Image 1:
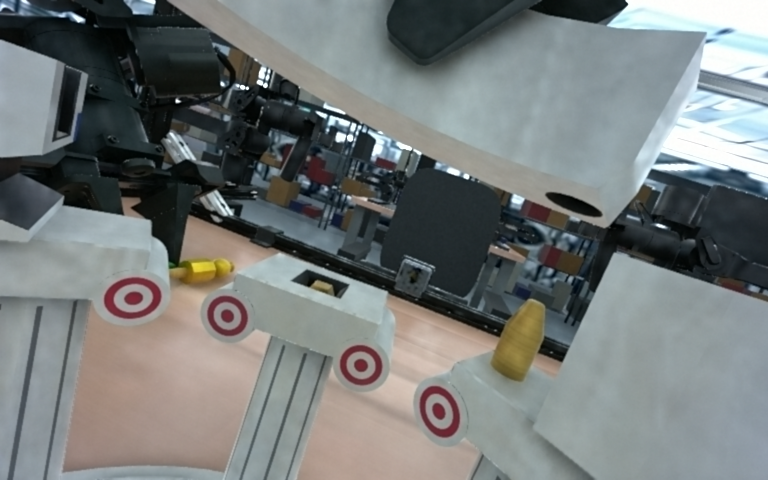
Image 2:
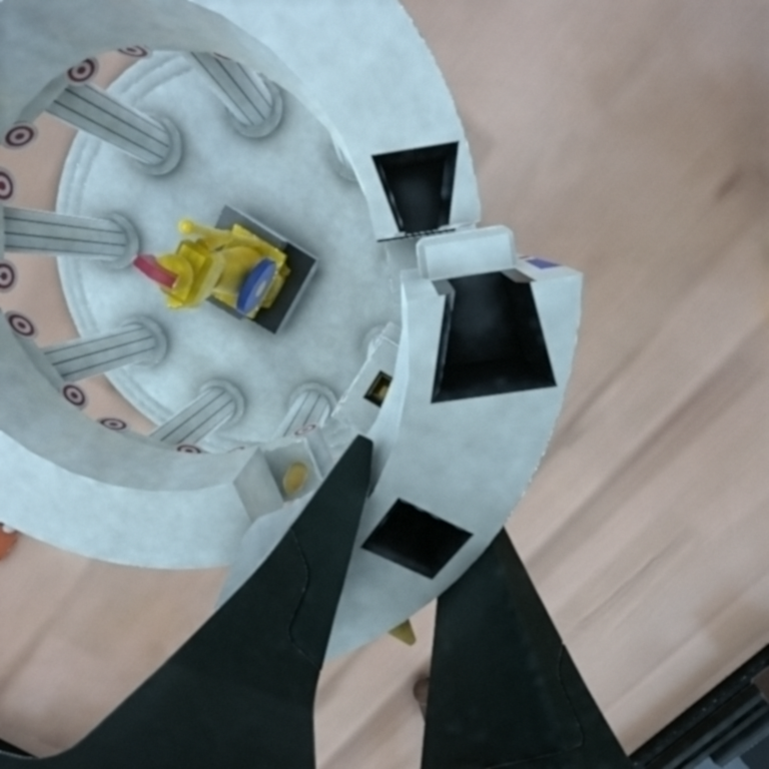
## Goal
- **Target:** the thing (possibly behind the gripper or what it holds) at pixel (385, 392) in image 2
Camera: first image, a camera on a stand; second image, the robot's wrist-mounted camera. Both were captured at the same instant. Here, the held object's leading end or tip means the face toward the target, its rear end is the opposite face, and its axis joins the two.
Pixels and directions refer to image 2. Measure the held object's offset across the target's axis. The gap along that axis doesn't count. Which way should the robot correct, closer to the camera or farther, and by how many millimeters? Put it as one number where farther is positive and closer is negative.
-2 mm
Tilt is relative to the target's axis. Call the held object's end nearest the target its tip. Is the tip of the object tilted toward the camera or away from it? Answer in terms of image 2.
toward
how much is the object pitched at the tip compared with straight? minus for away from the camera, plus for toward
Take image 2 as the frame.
+10°
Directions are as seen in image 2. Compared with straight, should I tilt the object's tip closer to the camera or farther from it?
Farther from the camera.
